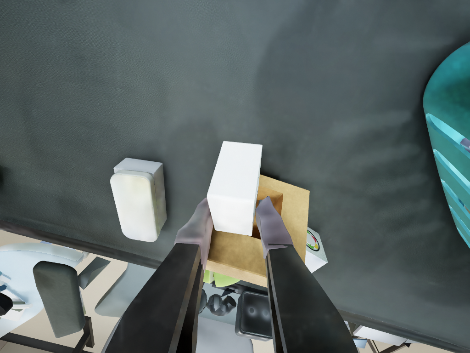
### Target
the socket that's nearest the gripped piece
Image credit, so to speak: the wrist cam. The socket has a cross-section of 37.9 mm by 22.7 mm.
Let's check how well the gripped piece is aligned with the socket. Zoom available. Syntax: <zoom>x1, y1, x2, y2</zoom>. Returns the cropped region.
<zoom>150, 90, 340, 280</zoom>
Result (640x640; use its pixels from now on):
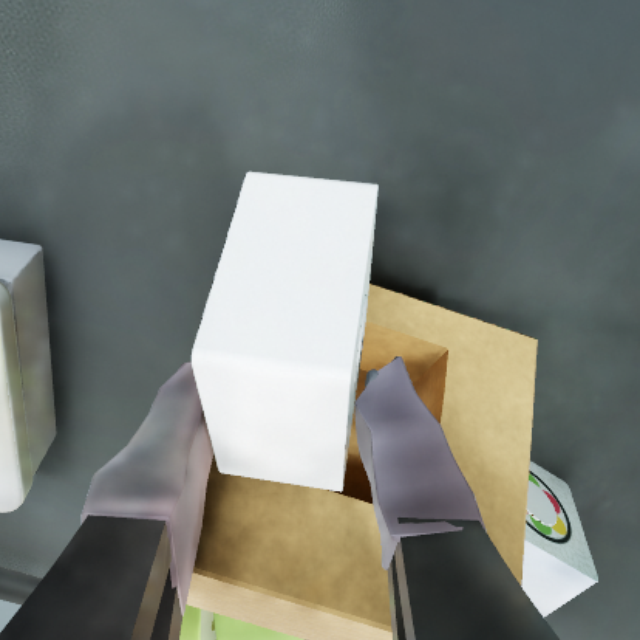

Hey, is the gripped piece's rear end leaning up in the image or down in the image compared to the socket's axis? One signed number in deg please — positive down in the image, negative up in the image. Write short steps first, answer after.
Leading end at [298, 391]
30 mm back along its center line: [294, 292]
If it were straight, that would be at [344, 320]
The difference has a component of 27.4 px up in the image
At about 5.84 px/mm, that's 27.4 / 5.84 = 4.7 mm
Its rear end leans asin(4.7 / 30) = 9° that way, so its leading end points down in the image
Answer: -9

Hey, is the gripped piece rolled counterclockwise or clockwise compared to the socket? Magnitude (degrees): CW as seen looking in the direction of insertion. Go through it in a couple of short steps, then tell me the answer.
Across its leading end, its midline runs from [242, 383] to [355, 399]
Matched to the socket, that would run from [243, 381] to [354, 401]
So it's rolled about 3° counterclockwise
Answer: counterclockwise, 3 deg

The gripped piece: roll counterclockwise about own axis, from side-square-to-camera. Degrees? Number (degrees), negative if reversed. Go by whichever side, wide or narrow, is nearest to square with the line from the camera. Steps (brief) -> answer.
Across its leading end, its midline runs from [242, 383] to [355, 399]
Square to the camera, that would run from [241, 393] to [355, 389]
So it's rolled about 11° clockwise
Answer: -11

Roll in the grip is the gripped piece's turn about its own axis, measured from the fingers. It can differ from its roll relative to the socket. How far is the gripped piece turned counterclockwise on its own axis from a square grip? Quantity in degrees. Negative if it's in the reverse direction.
-8

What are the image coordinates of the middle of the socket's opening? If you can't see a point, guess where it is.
[387, 412]

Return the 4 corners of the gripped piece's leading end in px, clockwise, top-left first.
[261, 305], [366, 318], [342, 495], [219, 475]

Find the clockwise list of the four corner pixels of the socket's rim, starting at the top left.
[352, 316], [450, 349], [427, 521], [314, 486]

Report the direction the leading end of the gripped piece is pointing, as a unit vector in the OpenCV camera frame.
[0.03, 0.61, 0.79]

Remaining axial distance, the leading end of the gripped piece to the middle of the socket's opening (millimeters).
9.6 mm

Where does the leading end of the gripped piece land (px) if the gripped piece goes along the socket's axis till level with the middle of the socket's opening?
[287, 408]
